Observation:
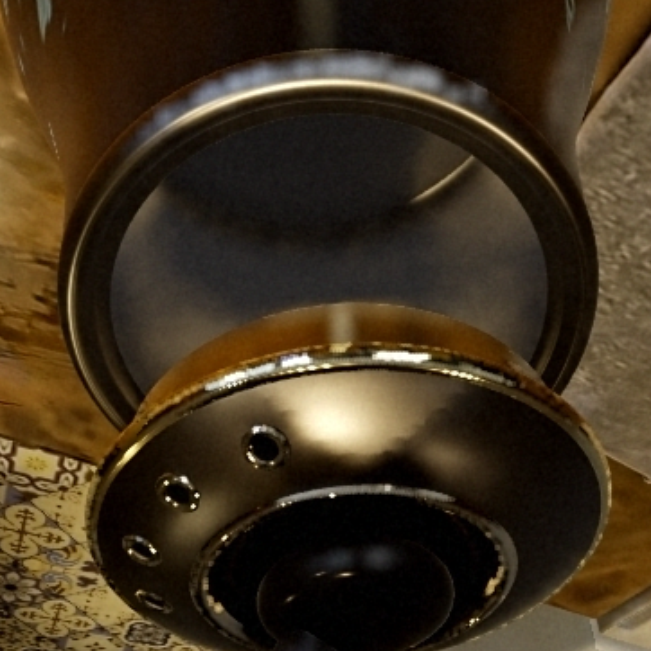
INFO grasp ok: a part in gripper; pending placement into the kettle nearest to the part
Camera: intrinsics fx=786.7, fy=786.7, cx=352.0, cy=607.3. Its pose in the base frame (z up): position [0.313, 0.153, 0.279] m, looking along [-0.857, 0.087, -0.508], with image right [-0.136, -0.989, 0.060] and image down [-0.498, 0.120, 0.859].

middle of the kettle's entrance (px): (333, 354)
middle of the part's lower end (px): (345, 477)
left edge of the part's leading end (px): (134, 493)
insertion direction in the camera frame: [-0.06, -0.86, 0.51]
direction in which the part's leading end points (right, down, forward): [-0.07, -0.86, 0.50]
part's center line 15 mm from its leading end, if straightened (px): (350, 551)
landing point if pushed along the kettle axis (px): (338, 376)
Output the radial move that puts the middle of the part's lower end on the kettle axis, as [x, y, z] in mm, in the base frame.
[5.2, 0.1, 0.0]
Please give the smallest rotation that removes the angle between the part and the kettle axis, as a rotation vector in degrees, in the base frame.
[-1, 1, 0]
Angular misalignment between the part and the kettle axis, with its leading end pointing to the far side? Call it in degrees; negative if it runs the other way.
-0.6
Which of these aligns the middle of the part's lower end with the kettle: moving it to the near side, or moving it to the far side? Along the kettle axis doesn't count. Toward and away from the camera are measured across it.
near side
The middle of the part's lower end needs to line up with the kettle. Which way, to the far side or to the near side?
near side
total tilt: 0.8°
